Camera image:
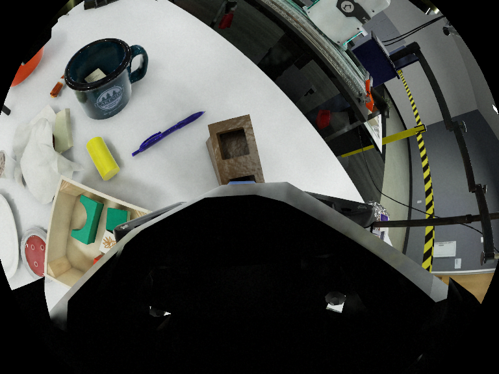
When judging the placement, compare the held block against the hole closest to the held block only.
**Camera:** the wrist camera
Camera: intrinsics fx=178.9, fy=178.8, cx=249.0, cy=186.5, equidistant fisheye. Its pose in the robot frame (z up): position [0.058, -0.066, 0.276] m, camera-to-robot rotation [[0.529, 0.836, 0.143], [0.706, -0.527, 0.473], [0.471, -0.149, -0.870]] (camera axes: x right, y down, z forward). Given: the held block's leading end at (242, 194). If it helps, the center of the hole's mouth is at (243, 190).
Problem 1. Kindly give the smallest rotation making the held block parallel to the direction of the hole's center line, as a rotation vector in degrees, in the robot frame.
[7, 2, 1]

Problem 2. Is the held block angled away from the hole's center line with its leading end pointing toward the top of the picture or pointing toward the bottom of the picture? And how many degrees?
Unclear from this view: somewhere between 27 degrees up and 14 degrees down. A closer look or another angle would help.

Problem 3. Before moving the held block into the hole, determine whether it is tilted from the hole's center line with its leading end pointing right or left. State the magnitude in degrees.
Unclear from this view: probably between 17 degrees left and 24 degrees right. I'd look again from closer, or from another side.

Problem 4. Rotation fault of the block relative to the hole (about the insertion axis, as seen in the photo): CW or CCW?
CW

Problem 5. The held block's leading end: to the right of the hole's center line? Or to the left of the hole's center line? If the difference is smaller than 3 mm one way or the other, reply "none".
none

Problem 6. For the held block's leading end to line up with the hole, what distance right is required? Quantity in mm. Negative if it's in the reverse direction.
+0.6

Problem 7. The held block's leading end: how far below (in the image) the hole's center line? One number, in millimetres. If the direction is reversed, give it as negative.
+1.6

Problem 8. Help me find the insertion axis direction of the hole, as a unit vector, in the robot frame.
[0.00, 0.60, -0.80]

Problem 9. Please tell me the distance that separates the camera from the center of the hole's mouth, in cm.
21.9 cm

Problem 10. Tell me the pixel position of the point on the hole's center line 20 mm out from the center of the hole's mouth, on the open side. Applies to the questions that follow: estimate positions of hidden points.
(242, 194)

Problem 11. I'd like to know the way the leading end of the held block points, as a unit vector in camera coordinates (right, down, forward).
[-0.03, -0.10, 0.99]

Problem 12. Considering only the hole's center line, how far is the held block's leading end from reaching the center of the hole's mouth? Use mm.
Can't tell exactly when looking along the axis: roughly 0 to 21 mm. A look from the side would settle it.

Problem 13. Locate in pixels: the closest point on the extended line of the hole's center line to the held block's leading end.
(243, 192)

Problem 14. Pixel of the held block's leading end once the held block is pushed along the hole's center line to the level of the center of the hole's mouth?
(243, 191)
